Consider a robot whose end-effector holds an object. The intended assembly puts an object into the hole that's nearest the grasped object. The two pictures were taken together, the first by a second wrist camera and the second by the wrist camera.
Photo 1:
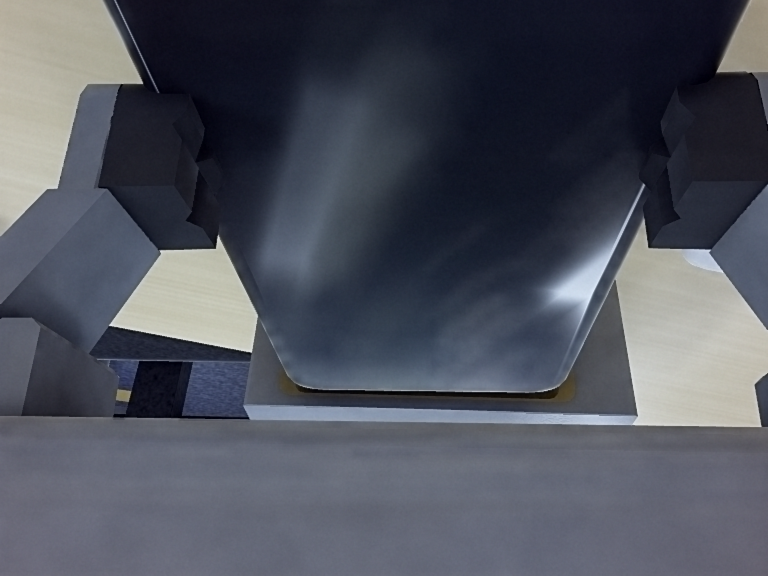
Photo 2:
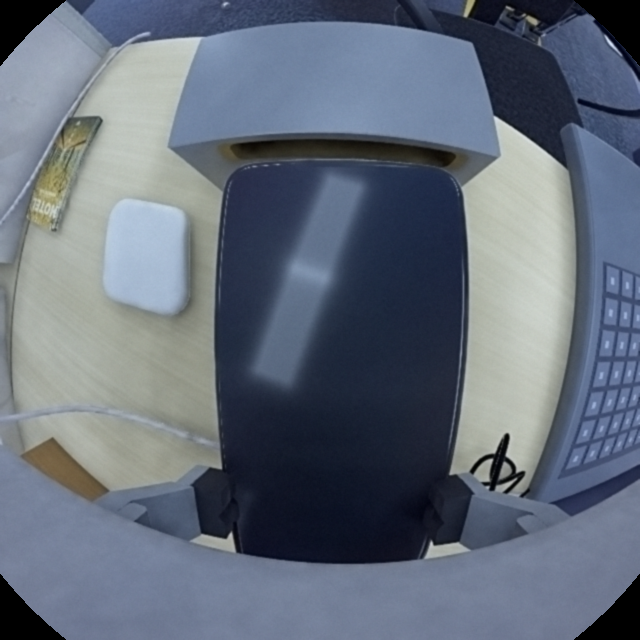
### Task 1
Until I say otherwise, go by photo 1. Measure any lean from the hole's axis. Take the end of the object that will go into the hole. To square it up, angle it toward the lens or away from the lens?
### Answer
Toward the lens
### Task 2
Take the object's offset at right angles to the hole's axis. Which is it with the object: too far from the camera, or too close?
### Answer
Too close to the camera, 3.6 mm.
